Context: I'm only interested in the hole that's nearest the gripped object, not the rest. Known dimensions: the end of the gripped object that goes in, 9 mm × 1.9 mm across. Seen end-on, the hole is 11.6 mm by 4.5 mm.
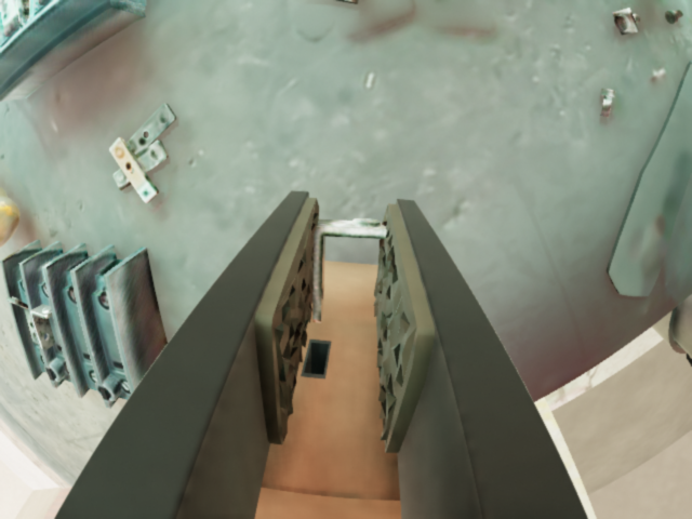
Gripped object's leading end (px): (318, 316)
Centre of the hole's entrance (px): (317, 357)
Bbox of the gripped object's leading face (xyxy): [312, 308, 323, 325]
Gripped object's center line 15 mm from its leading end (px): (319, 254)
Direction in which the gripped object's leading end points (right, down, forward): [-0.05, 0.96, 0.28]
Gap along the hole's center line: 9.9 mm
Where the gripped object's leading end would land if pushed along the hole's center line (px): (317, 349)

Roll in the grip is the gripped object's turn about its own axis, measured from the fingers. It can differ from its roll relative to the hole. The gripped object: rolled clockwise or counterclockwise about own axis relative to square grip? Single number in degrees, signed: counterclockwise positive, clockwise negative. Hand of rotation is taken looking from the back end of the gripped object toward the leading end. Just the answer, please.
1

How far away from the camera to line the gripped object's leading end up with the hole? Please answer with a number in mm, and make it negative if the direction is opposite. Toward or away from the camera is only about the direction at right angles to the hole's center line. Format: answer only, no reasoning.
-3.1

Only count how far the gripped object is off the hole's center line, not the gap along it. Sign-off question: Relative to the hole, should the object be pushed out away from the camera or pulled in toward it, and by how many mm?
In toward the camera, 3.1 mm

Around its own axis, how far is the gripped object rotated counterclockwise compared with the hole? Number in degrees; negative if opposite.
3

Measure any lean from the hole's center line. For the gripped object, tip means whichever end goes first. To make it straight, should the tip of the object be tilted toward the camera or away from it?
The tip should be tilted 8° away from the camera.
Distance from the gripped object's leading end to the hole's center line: 3.1 mm
